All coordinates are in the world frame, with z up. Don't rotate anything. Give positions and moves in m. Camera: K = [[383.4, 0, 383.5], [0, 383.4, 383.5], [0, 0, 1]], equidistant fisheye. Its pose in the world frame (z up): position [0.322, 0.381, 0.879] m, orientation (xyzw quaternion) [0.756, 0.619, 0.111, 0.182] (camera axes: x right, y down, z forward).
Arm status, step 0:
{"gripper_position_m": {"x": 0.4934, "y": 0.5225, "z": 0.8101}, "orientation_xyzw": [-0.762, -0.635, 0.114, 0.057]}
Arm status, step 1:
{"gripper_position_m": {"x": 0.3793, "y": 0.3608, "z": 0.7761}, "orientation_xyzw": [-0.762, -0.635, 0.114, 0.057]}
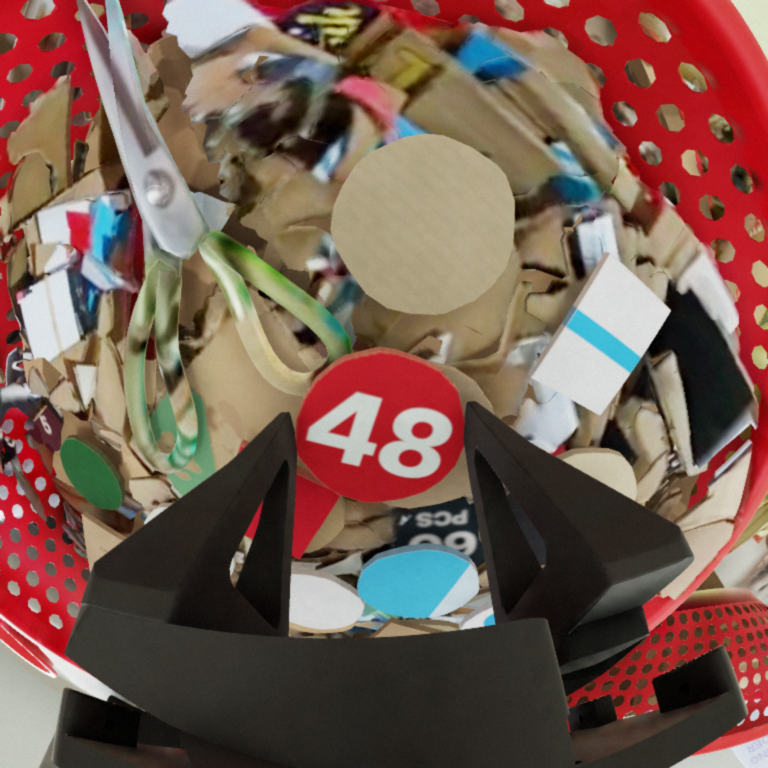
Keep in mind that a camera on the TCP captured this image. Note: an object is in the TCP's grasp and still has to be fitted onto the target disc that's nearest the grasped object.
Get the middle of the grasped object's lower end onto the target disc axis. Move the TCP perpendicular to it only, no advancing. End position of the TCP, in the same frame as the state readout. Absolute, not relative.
{"x": 0.3905, "y": 0.3713, "z": 0.7761}

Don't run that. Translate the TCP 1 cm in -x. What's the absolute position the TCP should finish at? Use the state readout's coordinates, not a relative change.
{"x": 0.3693, "y": 0.3608, "z": 0.7761}

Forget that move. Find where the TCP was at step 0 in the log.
{"x": 0.4934, "y": 0.5225, "z": 0.8101}
